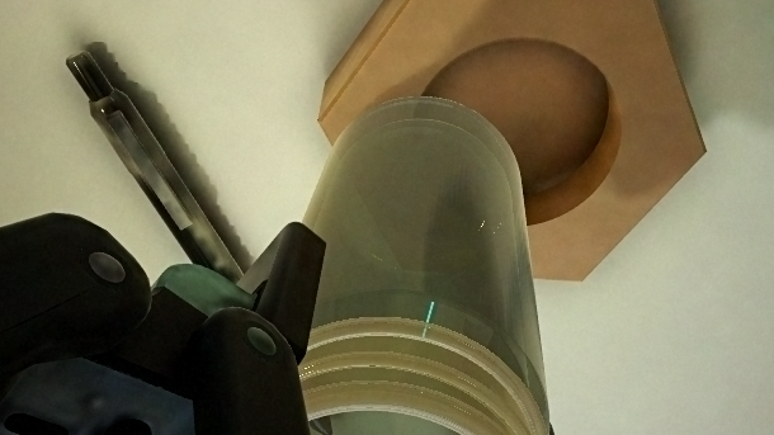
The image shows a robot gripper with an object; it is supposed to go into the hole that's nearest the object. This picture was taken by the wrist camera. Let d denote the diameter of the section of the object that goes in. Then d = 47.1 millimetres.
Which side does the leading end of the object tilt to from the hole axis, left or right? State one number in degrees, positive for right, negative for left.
3
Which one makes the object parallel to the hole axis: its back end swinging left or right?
Right
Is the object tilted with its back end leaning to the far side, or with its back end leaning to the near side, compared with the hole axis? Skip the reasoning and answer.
Near side
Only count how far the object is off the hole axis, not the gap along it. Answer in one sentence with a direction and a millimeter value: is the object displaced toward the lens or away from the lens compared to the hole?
It is displaced 5 mm away from the lens.
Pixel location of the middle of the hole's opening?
(516, 137)
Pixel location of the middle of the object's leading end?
(422, 185)
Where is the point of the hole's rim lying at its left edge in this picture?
(411, 153)
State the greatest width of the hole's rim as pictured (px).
212 px
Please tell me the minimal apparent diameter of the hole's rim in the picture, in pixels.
187 px
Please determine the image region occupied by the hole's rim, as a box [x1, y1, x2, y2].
[411, 38, 621, 226]
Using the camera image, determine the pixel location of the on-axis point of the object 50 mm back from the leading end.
(409, 295)
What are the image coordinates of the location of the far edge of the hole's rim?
(526, 226)
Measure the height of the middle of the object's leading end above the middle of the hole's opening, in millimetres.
9 mm
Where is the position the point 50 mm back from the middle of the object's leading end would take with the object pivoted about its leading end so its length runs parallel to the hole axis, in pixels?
(428, 316)
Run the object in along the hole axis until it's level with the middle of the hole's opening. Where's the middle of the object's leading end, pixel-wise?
(422, 168)
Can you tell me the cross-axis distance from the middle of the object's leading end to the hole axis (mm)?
25 mm
